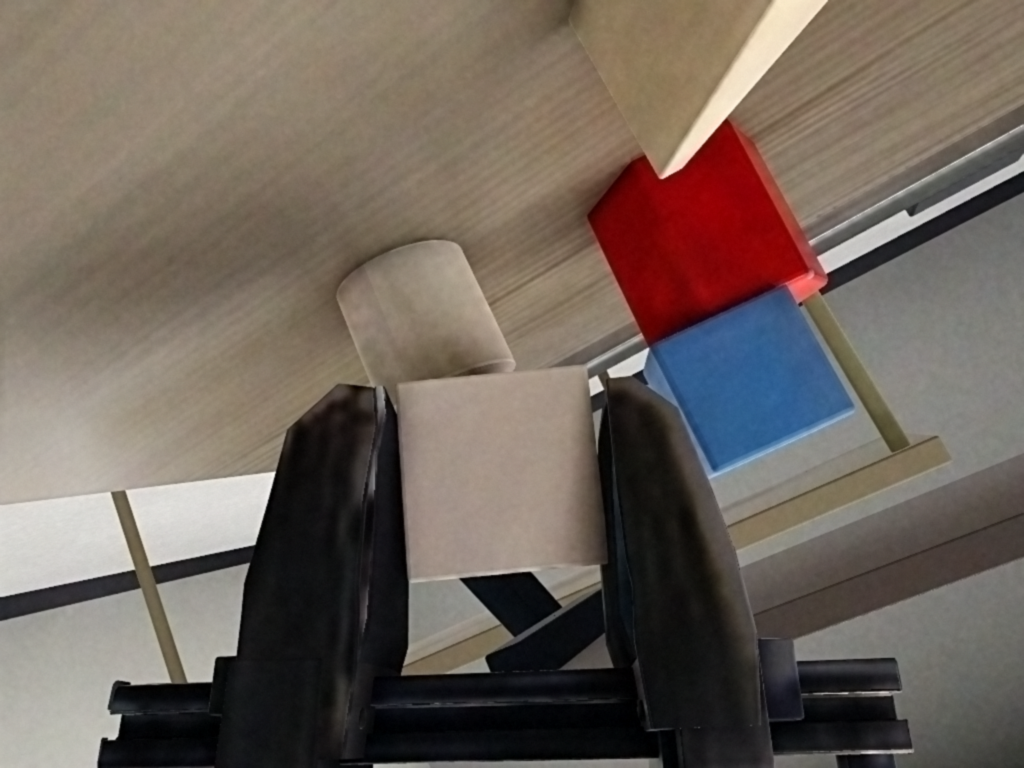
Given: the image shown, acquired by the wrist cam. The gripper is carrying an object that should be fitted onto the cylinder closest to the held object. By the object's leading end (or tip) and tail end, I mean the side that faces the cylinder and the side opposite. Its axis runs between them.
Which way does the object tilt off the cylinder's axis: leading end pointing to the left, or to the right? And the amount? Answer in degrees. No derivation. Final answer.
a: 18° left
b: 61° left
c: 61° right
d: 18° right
d
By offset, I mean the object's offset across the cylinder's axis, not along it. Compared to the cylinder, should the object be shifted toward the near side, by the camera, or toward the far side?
Toward the far side, 20 mm.
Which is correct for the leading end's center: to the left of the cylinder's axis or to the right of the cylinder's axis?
Right
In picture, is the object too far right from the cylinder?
Yes
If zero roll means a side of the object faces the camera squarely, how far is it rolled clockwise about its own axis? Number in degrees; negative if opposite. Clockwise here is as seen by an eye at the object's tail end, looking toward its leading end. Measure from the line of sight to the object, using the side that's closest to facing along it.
-1
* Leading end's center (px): (499, 411)
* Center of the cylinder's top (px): (452, 394)
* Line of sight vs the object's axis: 79°
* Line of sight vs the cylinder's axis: 77°
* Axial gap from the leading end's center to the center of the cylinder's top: 12 mm
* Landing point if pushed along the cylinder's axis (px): (475, 357)
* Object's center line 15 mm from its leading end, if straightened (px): (532, 485)
